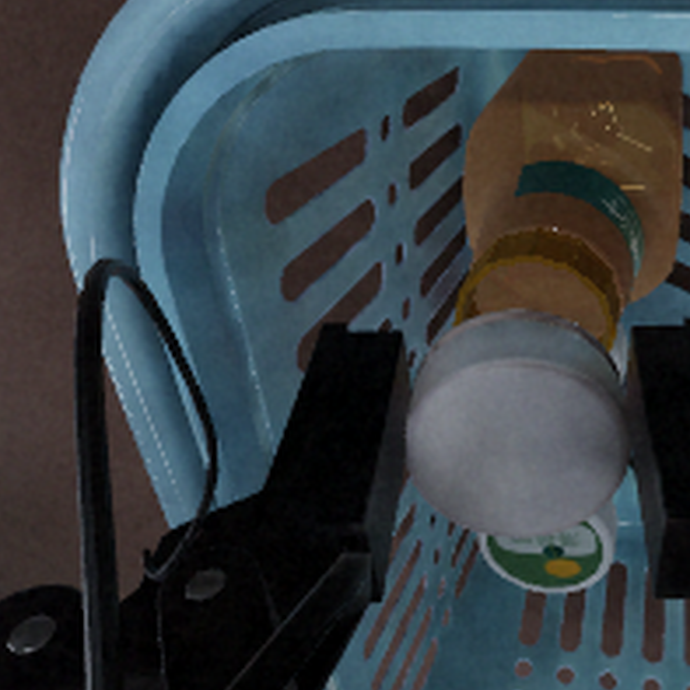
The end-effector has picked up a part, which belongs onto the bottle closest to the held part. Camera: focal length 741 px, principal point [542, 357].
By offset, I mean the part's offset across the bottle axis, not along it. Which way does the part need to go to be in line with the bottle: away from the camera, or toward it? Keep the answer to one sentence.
It needs to go toward the camera.

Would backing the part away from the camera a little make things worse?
Yes

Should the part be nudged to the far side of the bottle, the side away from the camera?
No

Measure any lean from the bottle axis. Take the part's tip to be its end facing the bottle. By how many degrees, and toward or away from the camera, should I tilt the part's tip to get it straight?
4 degrees, toward the camera.

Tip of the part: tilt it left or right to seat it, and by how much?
Right by 9°

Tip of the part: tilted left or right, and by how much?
Left by 9°
